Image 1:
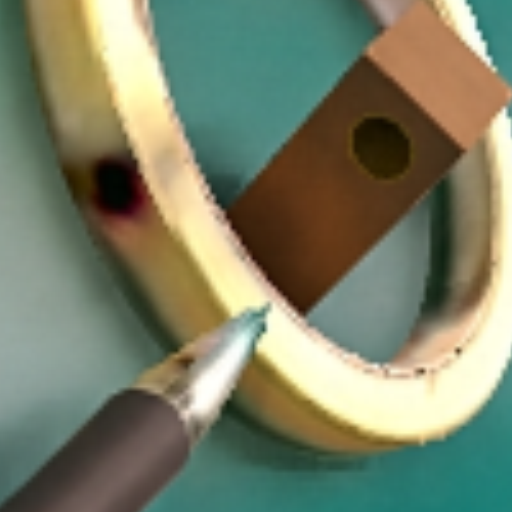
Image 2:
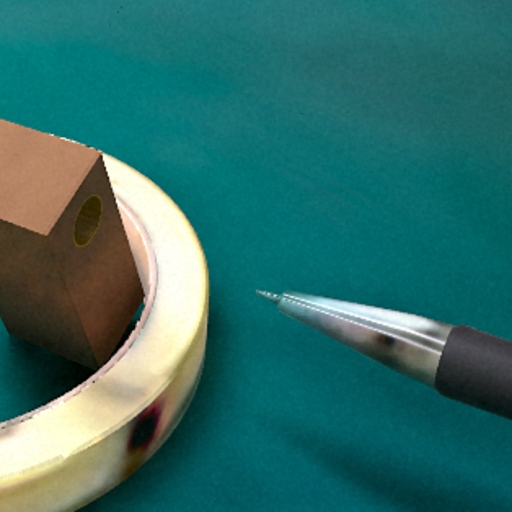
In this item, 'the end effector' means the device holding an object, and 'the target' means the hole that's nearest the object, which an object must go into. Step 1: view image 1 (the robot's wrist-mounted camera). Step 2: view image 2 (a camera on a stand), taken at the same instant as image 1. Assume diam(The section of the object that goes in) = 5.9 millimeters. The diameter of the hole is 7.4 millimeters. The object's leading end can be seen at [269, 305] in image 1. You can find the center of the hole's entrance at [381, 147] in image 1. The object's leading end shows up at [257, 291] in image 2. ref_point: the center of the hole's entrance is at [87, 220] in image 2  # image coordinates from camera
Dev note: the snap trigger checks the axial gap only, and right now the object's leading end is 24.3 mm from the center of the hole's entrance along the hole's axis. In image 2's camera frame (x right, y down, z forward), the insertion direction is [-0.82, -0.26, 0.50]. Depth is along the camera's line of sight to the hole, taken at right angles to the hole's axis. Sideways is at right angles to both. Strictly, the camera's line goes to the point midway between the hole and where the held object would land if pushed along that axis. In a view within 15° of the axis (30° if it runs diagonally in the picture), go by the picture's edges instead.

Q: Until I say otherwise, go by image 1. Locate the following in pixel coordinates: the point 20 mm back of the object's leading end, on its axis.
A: [180, 398]

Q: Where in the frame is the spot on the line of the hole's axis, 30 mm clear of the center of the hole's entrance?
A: [268, 263]

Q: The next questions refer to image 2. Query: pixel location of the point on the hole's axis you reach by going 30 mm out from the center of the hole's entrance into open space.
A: [282, 290]

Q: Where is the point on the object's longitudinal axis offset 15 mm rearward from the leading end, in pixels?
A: [361, 328]

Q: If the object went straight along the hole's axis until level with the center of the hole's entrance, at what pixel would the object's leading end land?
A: [108, 237]

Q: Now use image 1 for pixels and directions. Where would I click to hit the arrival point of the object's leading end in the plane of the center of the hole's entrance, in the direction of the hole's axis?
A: [359, 210]

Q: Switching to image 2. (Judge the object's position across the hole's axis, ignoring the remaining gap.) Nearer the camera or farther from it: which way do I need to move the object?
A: Nearer the camera.

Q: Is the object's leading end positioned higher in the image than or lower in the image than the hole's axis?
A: Lower
